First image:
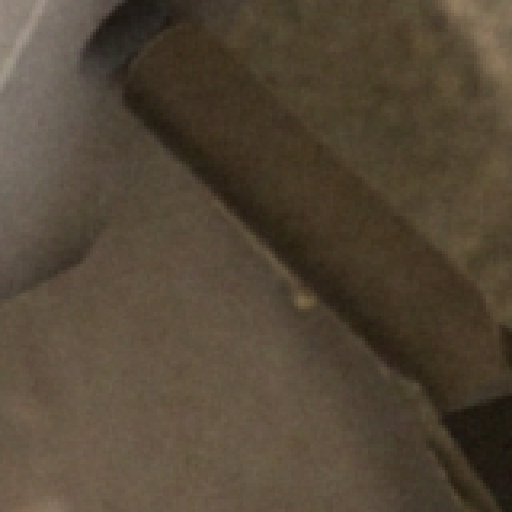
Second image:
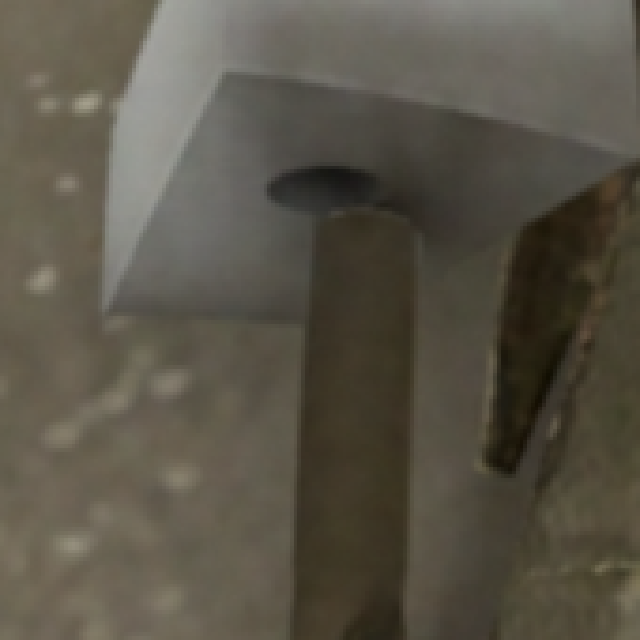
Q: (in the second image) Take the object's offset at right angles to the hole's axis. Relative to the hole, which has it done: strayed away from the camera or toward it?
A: away
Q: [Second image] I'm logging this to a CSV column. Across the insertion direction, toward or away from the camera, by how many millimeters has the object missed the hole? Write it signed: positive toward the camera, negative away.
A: -5.4
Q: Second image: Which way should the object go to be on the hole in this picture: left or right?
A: left
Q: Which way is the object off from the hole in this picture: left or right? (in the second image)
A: right
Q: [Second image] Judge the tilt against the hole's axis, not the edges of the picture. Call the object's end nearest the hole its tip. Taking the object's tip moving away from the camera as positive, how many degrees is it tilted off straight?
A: 7°
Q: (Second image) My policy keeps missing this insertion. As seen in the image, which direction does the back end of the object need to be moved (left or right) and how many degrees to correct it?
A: Right, 2 degrees
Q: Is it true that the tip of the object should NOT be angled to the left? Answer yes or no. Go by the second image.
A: no
